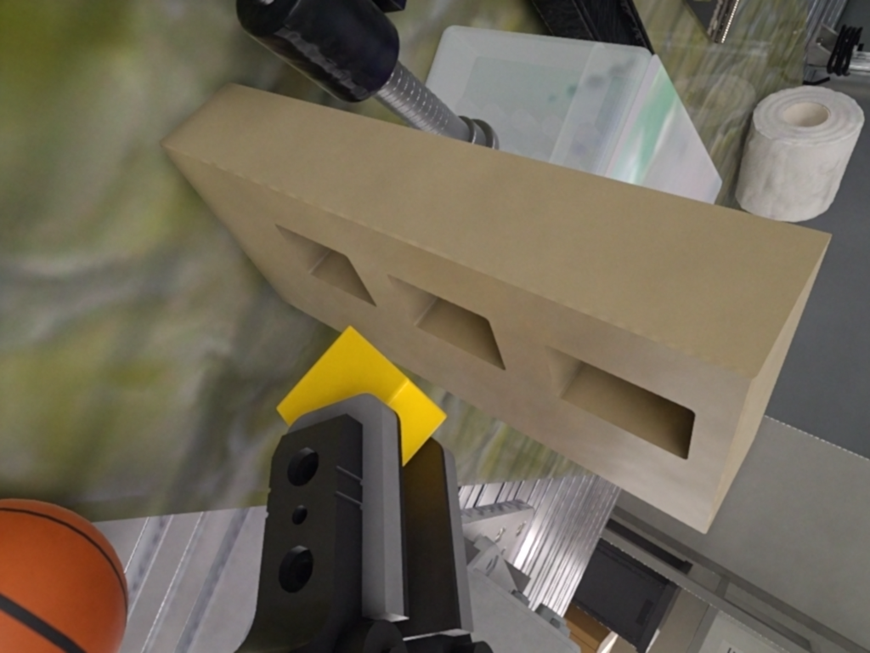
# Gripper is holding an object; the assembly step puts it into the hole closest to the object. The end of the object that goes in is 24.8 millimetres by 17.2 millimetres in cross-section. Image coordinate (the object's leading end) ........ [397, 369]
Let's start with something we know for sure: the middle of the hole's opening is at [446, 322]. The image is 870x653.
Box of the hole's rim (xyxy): [385, 272, 506, 371]
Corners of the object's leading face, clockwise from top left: [348, 324], [409, 380], [449, 417], [388, 361]
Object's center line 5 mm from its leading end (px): [381, 386]
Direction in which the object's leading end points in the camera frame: [0.68, -0.73, 0.10]
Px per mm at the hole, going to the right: 4.4
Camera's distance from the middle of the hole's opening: 13.1 cm
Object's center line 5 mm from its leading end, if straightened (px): [383, 387]
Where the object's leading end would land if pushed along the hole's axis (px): [440, 316]
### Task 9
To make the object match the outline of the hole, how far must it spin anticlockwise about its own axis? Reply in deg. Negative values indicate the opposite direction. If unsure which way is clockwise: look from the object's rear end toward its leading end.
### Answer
-8.8
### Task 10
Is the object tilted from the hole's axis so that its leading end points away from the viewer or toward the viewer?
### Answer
Toward
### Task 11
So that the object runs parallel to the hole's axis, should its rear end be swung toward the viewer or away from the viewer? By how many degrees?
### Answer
Toward, 13.2°
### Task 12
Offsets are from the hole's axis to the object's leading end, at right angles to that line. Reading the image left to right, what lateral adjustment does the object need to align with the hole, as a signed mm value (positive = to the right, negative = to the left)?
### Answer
+2.0 mm
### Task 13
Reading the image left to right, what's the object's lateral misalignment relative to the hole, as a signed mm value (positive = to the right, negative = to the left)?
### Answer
-2.0 mm
